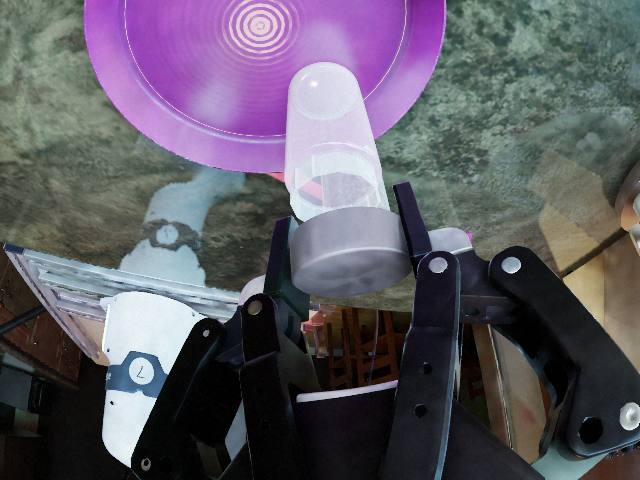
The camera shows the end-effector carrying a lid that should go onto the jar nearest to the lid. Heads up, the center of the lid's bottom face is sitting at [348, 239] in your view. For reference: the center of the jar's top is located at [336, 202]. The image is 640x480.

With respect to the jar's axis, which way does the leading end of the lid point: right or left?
Left
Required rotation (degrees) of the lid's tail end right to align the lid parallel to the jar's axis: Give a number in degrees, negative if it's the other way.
-2
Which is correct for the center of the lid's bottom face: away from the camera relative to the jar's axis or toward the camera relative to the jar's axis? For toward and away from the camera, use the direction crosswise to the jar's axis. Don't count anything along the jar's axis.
Toward
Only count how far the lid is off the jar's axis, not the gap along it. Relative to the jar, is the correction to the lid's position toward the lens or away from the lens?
Away from the lens
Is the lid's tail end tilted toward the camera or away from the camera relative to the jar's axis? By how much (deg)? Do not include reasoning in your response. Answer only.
Away, 6 degrees
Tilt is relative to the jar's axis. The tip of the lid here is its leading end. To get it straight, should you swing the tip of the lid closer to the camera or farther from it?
farther
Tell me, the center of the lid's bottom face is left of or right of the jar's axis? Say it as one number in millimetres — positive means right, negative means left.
3.1
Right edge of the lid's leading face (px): [405, 231]
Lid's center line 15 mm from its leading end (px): [354, 277]
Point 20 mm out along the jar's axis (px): [340, 243]
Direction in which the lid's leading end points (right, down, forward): [-0.10, -0.88, 0.47]
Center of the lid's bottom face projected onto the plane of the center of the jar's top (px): [343, 198]
